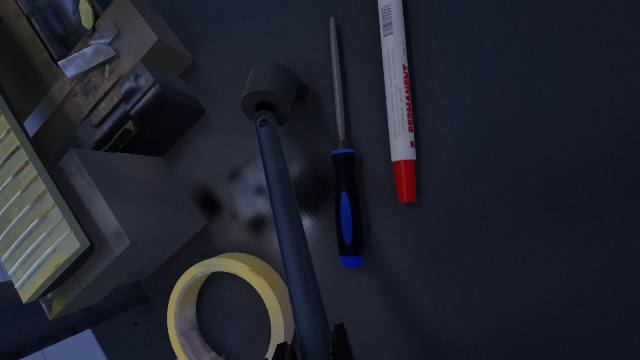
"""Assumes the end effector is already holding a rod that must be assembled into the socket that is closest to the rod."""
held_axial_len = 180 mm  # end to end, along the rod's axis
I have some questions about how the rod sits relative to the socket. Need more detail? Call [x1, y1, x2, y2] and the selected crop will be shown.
[210, 80, 310, 180]
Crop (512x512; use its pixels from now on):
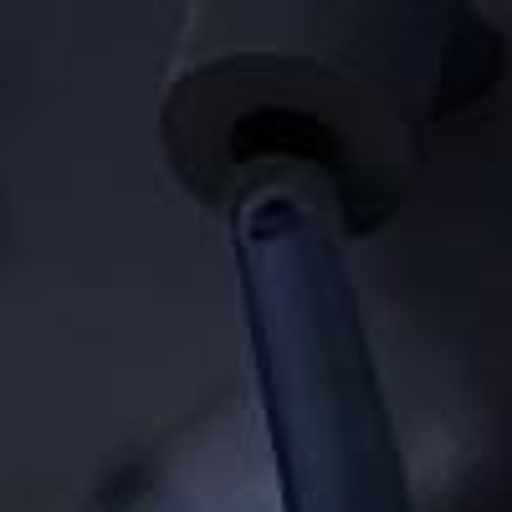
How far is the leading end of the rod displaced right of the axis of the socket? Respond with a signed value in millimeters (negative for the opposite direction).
0
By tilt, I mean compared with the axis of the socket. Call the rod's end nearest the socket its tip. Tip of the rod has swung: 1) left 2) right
1
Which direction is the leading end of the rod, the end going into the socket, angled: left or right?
left
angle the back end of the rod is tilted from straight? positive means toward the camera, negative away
+9°
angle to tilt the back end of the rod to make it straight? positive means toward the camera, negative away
-9°
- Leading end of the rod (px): (276, 196)
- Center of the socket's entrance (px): (288, 153)
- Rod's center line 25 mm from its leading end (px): (308, 333)
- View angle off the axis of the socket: 46 degrees
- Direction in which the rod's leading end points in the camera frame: [-0.25, -0.77, 0.59]
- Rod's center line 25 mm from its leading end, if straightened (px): (238, 345)
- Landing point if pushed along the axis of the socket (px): (286, 158)
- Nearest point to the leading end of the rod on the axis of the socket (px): (279, 191)
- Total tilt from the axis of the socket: 20 degrees
